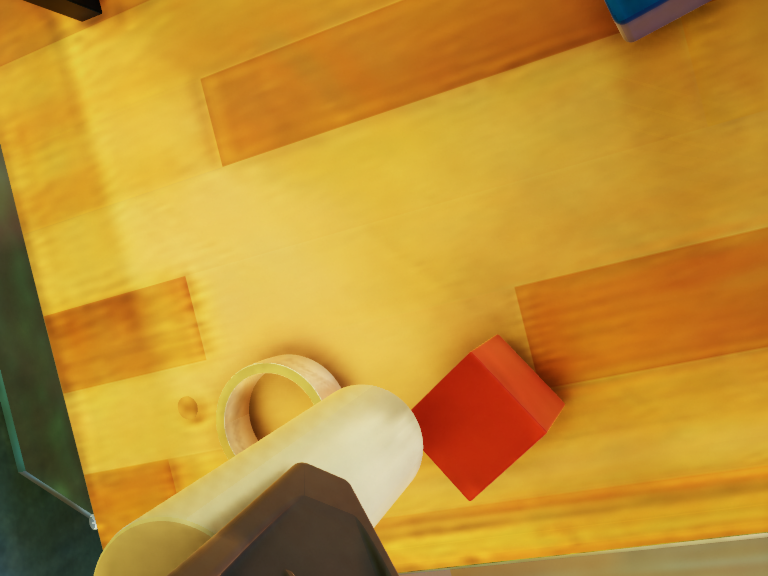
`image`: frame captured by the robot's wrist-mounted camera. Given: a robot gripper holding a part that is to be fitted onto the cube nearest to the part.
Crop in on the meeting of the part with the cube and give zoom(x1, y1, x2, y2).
zoom(170, 136, 610, 576)
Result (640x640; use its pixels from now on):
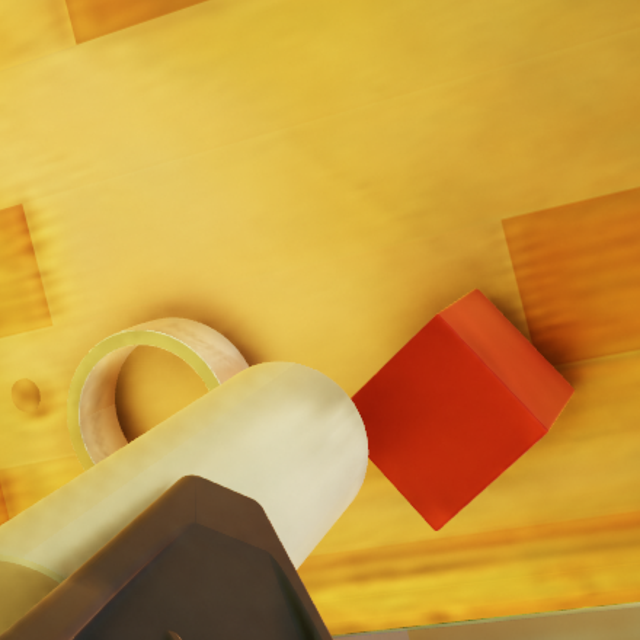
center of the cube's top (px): (435, 424)
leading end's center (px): (286, 444)
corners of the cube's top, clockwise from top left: (329, 417), (436, 312), (549, 432), (435, 534)
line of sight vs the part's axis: 25°
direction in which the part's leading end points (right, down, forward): [0.29, -0.11, 0.95]
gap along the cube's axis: 2.1 cm
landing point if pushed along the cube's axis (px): (329, 414)
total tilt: 4°
